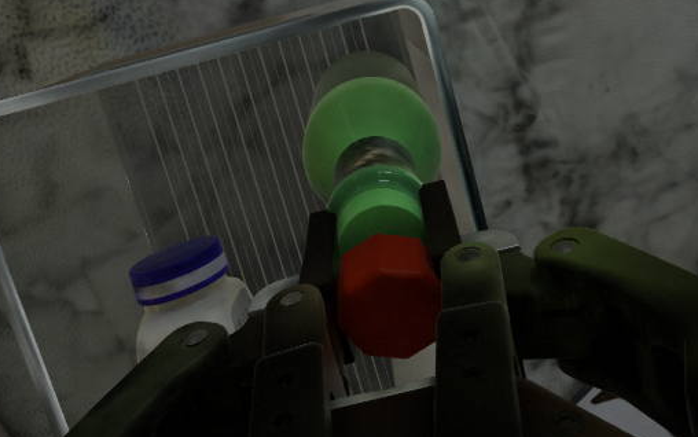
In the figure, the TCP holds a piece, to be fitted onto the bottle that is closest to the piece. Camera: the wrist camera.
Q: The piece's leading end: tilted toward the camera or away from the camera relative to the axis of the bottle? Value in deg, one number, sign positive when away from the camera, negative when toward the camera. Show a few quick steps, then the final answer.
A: Leading end at (389, 278)
10 mm back along its center line: (392, 307)
If it were straight, that would be at (391, 298)
The difference has a component of 9.2 px away from the camera
At about 4.42 px/mm, that's 9.2 / 4.42 = 2.1 mm
Its back end leans asin(2.1 / 10) = 12° that way, so its leading end points toward the camera
=> -12

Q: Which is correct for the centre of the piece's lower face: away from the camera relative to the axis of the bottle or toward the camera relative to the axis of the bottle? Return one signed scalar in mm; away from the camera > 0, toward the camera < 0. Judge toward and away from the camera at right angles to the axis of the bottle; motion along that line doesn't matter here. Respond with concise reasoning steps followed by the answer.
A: Leading end at (389, 278), bottle at (385, 249)
Gap along the axis ≈ 6.4 mm
Pushed straight on, it lands at (388, 267)
Its miss has a component of 17.7 px away from the camera
Scale that way ≈ 4.07 px/mm
Offset = 17.7 / 4.07 = 4.3 mm
=> 4.3

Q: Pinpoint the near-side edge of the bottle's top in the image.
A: (379, 204)

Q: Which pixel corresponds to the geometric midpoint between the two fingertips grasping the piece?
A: (387, 231)

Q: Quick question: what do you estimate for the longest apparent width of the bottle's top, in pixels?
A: 94 px

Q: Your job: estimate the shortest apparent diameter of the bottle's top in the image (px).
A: 89 px

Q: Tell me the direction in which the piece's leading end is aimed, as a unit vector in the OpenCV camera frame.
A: [-0.08, -0.35, 0.93]

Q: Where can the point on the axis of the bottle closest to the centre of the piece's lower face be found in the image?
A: (386, 260)
